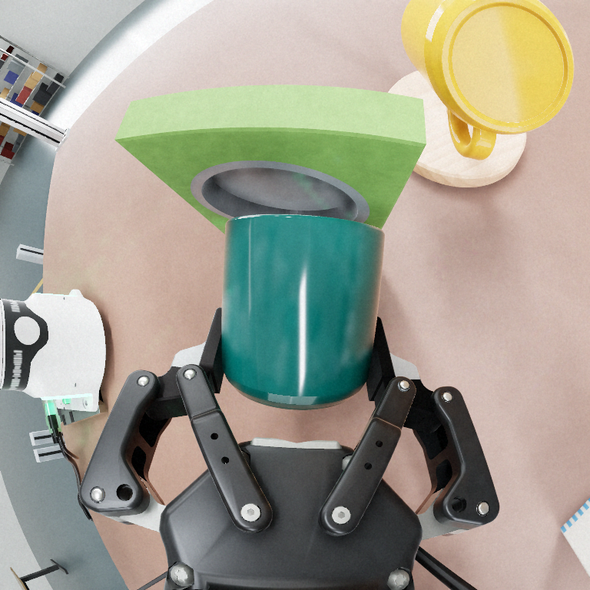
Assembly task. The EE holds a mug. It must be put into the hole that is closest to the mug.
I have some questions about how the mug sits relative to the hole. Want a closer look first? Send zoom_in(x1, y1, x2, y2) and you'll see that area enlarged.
zoom_in(130, 80, 480, 430)
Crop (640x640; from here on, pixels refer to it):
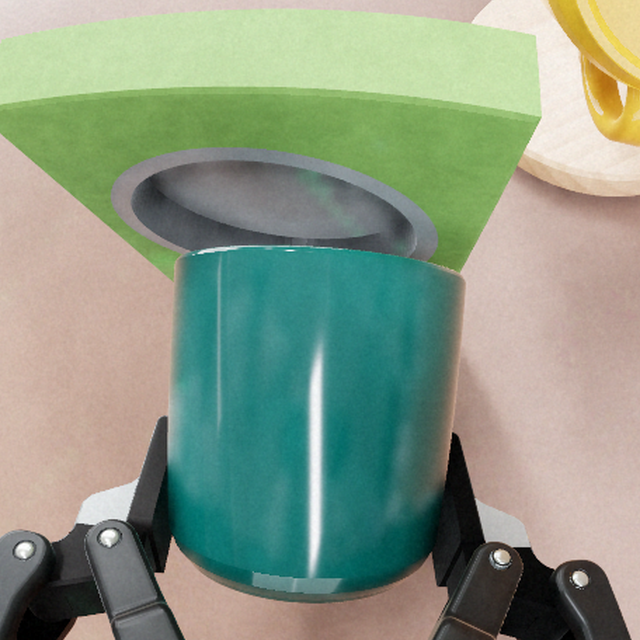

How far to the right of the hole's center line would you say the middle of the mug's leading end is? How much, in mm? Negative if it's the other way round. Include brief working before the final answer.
Leading end at [320, 270], hole at [272, 230]
Gap along the axis ≈ 11.3 mm
Pushed straight in, it lands at [326, 229]
Its miss has a component of 53.4 px right
Scale that way ≈ 3.83 px/mm
Offset = 53.4 / 3.83 = 13.9 mm
Answer: 13.9

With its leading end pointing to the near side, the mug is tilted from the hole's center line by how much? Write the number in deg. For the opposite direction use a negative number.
10

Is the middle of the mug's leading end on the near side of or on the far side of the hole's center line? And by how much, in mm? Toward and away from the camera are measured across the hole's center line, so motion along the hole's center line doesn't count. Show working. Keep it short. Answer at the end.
Leading end at [320, 270], hole at [272, 230]
Gap along the axis ≈ 11.3 mm
Pushed straight in, it lands at [326, 229]
Its miss has a component of 8.8 px to the near side
Scale that way ≈ 1.38 px/mm
Offset = 8.8 / 1.38 = 6.4 mm
Answer: 6.4 mm to the near side
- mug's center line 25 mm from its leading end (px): [313, 369]
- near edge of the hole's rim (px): [274, 163]
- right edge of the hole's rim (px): [412, 253]
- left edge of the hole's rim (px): [134, 214]
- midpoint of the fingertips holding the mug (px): [307, 431]
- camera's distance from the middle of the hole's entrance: 14.8 cm
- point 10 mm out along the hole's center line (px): [266, 265]
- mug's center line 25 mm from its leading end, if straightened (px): [306, 368]
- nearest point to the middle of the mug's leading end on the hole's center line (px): [265, 269]
